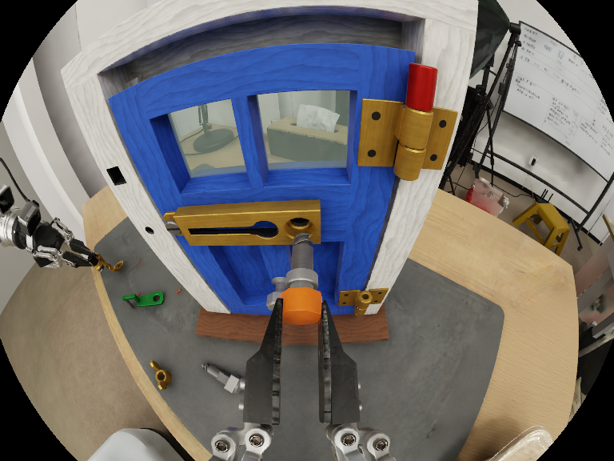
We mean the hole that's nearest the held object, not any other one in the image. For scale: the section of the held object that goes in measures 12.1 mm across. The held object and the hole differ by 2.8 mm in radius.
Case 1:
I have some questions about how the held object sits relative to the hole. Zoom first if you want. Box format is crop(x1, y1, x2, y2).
crop(270, 190, 380, 300)
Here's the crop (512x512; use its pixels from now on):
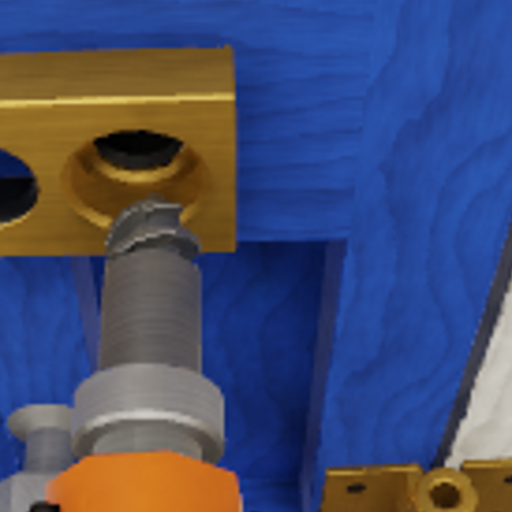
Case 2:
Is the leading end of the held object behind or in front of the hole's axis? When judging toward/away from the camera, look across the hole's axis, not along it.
behind
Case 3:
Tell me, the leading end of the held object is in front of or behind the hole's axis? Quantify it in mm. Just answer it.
behind, 2.4 mm
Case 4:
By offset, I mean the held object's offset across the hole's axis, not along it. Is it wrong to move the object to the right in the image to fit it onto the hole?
Yes
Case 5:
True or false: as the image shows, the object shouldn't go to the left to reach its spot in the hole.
False
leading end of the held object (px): (154, 197)
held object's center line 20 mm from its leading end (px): (151, 320)
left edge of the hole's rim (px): (67, 179)
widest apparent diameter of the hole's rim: 136 px
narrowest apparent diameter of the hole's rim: 91 px
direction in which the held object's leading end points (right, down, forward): [0.01, -0.74, 0.68]
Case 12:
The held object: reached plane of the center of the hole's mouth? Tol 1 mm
yes
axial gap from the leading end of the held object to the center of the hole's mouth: 0.4 mm
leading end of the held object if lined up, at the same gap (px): (136, 184)
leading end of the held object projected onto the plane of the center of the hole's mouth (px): (154, 194)
